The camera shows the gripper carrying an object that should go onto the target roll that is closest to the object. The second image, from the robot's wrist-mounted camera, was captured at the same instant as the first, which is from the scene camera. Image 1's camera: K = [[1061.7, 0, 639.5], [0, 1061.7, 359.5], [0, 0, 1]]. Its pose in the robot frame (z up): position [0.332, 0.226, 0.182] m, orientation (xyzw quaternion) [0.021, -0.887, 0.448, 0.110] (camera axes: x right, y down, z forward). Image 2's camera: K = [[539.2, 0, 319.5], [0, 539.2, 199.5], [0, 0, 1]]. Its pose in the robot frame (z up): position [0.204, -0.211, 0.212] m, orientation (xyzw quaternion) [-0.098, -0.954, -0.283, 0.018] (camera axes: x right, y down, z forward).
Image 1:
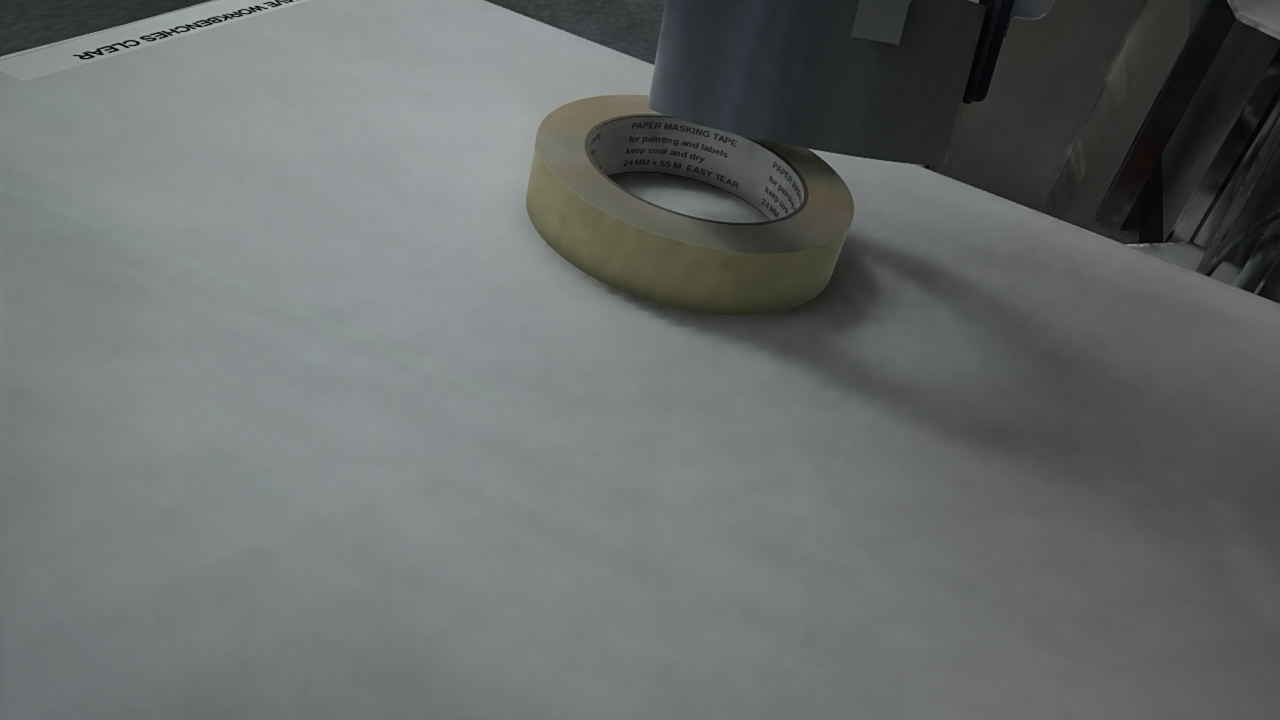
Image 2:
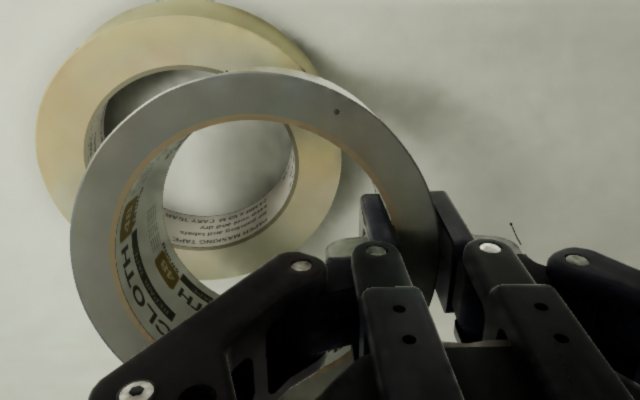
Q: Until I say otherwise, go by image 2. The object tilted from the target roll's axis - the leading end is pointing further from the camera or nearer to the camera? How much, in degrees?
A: Further, 17°
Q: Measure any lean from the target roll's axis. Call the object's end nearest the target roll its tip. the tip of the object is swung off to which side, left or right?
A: right
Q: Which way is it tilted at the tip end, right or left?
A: right
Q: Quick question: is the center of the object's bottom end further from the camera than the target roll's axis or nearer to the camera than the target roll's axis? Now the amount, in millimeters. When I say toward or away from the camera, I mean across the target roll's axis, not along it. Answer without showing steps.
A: Further, 1.4 mm
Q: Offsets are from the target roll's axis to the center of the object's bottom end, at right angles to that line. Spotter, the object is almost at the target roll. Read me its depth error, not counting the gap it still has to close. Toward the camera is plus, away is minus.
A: -1.4 mm
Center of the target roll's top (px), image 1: (697, 165)
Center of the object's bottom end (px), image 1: (795, 132)
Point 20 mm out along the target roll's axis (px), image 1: (711, 113)
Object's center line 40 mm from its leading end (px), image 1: (821, 9)
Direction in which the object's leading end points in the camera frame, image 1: [-0.17, 0.94, 0.31]
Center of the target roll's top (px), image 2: (194, 167)
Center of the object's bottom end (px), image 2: (269, 210)
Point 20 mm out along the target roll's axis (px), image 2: (188, 194)
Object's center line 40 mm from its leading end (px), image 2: (259, 249)
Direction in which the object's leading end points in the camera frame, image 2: [-0.02, -0.26, 0.96]
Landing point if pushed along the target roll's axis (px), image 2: (268, 178)
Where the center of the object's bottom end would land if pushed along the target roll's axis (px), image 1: (775, 192)
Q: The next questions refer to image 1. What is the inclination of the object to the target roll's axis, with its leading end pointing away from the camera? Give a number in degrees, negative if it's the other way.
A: -17
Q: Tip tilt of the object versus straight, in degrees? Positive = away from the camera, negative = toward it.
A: -17°
